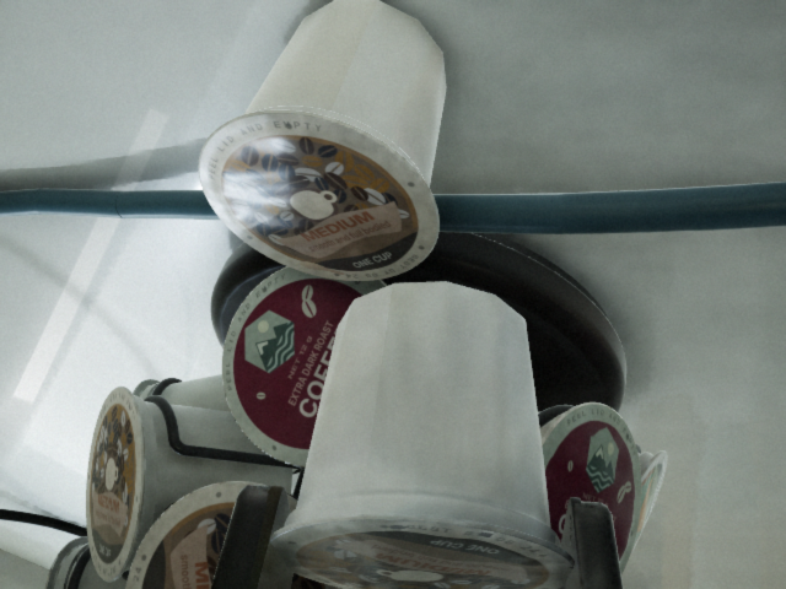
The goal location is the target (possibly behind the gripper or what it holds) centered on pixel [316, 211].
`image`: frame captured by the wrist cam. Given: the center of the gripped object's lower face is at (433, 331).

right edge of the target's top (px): (434, 247)
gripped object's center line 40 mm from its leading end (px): (421, 536)
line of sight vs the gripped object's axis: 60°
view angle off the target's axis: 53°
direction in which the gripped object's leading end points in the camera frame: [0.08, -0.84, 0.54]
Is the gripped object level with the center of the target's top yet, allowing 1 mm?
no
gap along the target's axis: 17.4 mm
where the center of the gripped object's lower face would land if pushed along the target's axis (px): (449, 261)
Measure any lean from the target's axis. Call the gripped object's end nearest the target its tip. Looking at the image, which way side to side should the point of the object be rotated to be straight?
Right
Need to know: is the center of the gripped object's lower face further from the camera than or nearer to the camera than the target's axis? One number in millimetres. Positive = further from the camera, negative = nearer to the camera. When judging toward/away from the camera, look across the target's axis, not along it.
3.2
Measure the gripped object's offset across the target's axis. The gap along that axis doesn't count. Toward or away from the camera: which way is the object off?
Away from the camera
